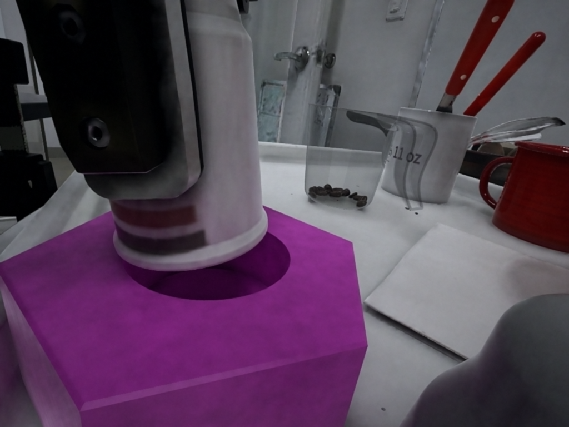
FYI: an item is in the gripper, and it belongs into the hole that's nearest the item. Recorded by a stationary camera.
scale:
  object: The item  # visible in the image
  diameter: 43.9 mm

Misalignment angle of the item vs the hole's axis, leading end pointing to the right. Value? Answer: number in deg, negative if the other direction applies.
9

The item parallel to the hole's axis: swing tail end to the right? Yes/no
Yes

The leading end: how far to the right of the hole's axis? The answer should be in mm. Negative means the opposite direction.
-5.0

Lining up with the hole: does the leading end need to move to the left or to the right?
Right

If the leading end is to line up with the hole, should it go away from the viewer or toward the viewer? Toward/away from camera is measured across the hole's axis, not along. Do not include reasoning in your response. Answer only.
Toward

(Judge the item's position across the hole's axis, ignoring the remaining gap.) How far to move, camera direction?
2.8 mm toward the camera.

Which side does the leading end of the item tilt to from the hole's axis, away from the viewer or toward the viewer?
Away

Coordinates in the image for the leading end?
(196, 230)

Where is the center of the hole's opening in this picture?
(212, 249)

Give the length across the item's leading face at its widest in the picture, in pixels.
154 px

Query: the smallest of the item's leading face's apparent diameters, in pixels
68 px

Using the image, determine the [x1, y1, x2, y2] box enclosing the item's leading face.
[115, 202, 268, 273]

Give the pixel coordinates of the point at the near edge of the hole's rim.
(212, 300)

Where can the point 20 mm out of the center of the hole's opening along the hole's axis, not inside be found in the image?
(215, 187)

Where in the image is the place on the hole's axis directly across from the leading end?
(213, 234)

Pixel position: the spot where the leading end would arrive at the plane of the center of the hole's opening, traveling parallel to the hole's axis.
(195, 245)
